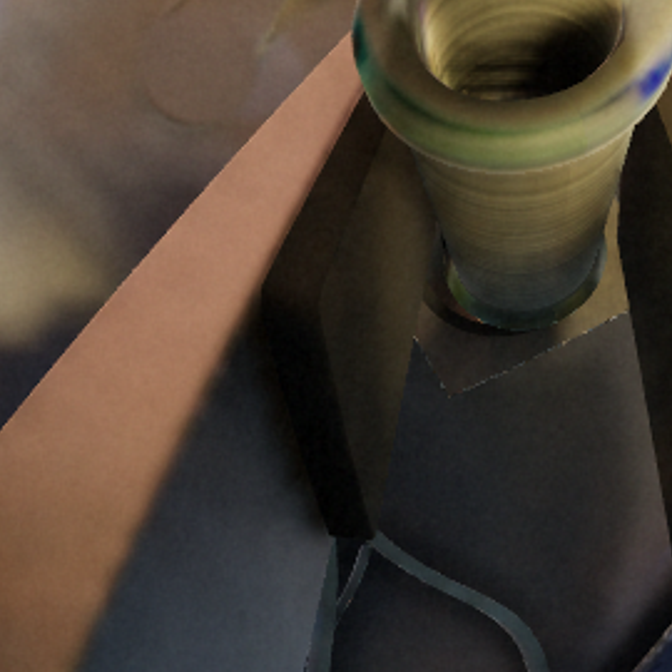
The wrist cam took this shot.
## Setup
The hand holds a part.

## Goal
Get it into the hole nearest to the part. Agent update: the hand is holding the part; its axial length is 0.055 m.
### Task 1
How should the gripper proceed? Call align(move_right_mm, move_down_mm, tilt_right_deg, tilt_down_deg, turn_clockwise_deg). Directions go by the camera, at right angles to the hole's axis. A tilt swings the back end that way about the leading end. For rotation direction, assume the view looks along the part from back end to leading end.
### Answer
align(-2.8, 0.6, 4, 21, 0)
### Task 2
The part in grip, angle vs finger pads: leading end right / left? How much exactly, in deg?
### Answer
right, 1°
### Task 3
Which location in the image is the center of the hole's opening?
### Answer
(502, 251)
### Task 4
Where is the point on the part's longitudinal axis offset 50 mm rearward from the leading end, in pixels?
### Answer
(500, 71)
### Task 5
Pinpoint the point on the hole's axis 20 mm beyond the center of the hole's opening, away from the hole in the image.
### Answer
(503, 275)
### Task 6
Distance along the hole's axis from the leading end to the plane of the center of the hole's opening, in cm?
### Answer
Unclear when looking along the axis: probably 0.00 to 1.10 cm. A look from the side would help.
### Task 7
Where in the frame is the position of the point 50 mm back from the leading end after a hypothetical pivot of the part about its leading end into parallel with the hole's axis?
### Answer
(555, 371)
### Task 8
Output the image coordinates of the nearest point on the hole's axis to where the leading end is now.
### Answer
(503, 260)
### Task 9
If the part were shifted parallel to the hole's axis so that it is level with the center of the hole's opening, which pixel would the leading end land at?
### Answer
(523, 246)
